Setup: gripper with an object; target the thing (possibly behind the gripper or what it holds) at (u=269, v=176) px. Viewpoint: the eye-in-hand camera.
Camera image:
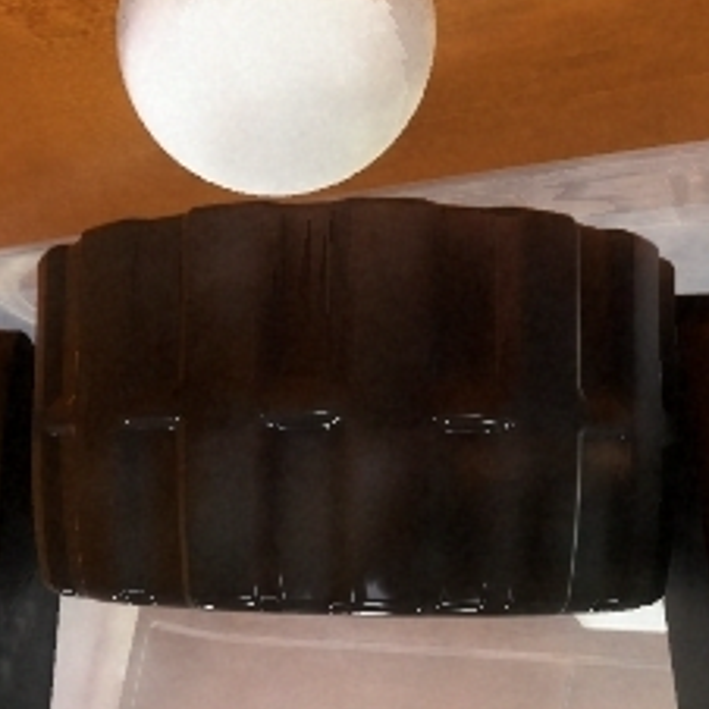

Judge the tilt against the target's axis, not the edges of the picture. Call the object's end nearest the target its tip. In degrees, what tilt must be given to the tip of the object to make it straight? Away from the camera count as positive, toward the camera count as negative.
+10°
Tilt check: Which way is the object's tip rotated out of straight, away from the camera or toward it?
The tip is rotated 10° toward the camera.
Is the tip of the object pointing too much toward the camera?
Yes
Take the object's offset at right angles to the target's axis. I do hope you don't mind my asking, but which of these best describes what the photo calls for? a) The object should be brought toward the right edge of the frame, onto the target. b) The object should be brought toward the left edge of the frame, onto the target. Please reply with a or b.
b
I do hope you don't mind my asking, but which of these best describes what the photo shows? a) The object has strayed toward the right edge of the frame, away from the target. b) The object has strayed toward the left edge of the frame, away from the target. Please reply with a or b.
a
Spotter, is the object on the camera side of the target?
Yes
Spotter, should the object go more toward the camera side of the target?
No
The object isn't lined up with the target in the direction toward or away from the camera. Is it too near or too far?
Too near
